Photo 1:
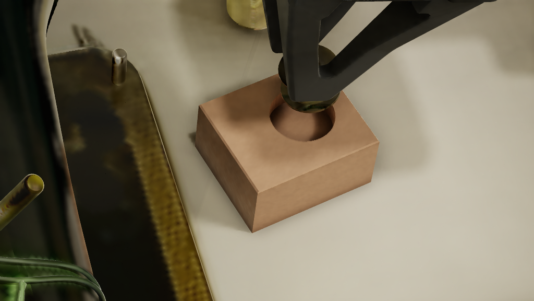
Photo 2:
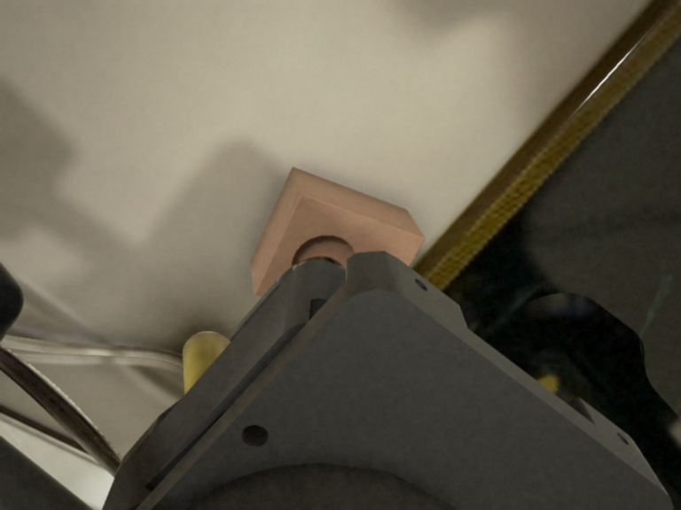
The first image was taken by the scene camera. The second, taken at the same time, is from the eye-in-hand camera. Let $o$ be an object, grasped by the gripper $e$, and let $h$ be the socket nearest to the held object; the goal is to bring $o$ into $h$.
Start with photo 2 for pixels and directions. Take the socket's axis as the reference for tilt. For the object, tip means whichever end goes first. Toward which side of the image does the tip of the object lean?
Left
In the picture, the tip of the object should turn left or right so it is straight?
right
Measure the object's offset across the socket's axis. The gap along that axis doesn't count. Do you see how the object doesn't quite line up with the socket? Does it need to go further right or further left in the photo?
It needs to go further right.
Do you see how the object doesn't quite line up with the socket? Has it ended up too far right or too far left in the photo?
It's ended up too far left.
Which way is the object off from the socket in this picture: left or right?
left
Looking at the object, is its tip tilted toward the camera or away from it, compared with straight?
toward
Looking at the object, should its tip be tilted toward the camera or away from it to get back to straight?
away
